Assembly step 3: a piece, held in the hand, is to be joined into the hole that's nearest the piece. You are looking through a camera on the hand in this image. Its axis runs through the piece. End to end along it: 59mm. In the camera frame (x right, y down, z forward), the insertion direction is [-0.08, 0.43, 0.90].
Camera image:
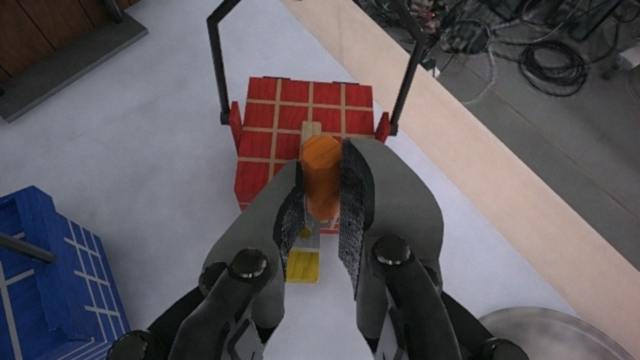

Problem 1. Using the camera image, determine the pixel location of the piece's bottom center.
(324, 219)
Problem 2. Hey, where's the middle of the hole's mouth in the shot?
(304, 230)
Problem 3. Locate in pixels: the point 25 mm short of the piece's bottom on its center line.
(323, 196)
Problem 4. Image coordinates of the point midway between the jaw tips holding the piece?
(322, 163)
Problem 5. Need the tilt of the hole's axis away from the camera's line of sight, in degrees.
17
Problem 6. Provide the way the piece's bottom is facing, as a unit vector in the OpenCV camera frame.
[0.02, 0.47, 0.88]
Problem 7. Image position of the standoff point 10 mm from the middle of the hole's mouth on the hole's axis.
(305, 224)
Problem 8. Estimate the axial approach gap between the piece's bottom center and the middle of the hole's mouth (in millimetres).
16.6
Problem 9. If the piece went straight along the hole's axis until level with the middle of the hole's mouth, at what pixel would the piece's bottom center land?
(321, 230)
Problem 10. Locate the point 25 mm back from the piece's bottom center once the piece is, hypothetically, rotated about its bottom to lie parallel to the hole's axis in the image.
(329, 199)
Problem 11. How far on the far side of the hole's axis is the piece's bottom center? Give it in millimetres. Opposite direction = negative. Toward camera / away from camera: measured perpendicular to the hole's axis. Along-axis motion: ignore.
1.9
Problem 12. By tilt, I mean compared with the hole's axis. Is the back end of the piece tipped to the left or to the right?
left
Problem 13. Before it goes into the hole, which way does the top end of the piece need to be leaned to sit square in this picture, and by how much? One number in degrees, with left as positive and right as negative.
-6°
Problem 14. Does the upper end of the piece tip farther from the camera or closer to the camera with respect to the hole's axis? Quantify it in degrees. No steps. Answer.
1° farther
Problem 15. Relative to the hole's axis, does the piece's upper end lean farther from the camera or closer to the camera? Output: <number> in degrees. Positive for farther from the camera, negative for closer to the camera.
1
